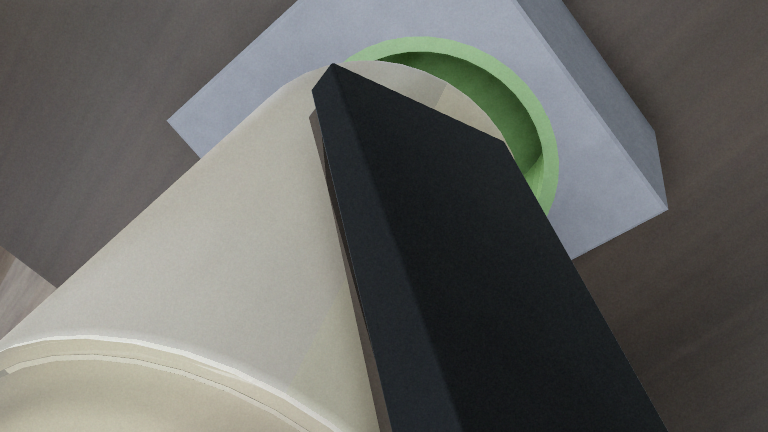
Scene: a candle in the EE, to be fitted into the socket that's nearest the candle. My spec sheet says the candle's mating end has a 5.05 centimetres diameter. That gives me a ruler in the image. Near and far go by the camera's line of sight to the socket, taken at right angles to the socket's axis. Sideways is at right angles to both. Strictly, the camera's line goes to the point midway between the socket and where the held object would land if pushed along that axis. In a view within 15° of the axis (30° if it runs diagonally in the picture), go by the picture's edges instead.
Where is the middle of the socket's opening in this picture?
(425,166)
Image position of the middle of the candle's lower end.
(381,195)
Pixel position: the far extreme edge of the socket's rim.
(379,249)
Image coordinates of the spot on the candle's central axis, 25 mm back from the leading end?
(338,273)
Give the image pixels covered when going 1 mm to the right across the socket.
4.5
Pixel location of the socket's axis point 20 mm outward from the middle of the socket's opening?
(404,207)
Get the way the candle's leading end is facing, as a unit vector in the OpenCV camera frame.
[0.24, -0.48, 0.84]
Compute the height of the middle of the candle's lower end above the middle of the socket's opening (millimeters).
34.3
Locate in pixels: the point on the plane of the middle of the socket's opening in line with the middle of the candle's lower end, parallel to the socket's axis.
(421,124)
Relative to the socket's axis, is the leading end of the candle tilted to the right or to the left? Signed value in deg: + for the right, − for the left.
-0.8
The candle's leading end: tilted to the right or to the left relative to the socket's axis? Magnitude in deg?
0.8 degrees left
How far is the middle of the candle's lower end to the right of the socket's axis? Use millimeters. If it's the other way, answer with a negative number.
-4.9
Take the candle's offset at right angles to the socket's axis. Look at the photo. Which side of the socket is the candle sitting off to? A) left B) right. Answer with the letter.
A
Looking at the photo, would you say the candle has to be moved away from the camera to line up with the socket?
Yes
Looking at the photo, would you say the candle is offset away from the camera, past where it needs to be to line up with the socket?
No
